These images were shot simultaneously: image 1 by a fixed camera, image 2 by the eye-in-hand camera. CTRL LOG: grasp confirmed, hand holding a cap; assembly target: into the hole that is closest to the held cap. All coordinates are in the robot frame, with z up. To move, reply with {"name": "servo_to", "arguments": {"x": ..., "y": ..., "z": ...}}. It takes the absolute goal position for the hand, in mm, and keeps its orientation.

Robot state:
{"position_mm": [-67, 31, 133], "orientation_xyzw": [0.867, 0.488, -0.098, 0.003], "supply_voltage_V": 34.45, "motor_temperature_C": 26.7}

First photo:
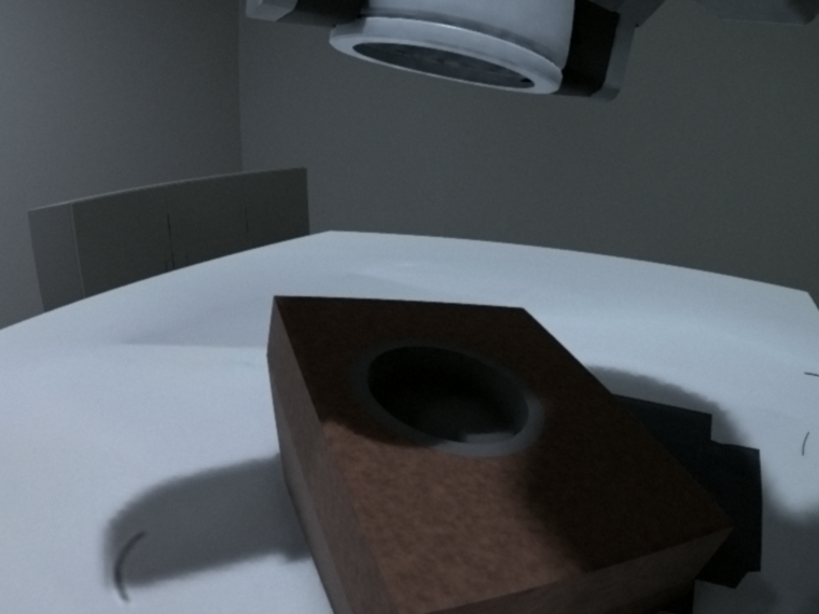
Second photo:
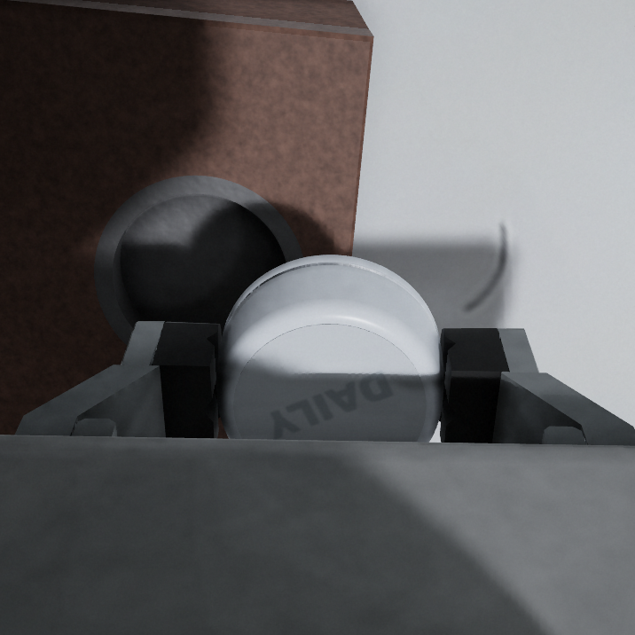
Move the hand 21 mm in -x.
{"name": "servo_to", "arguments": {"x": -88, "y": 31, "z": 133}}
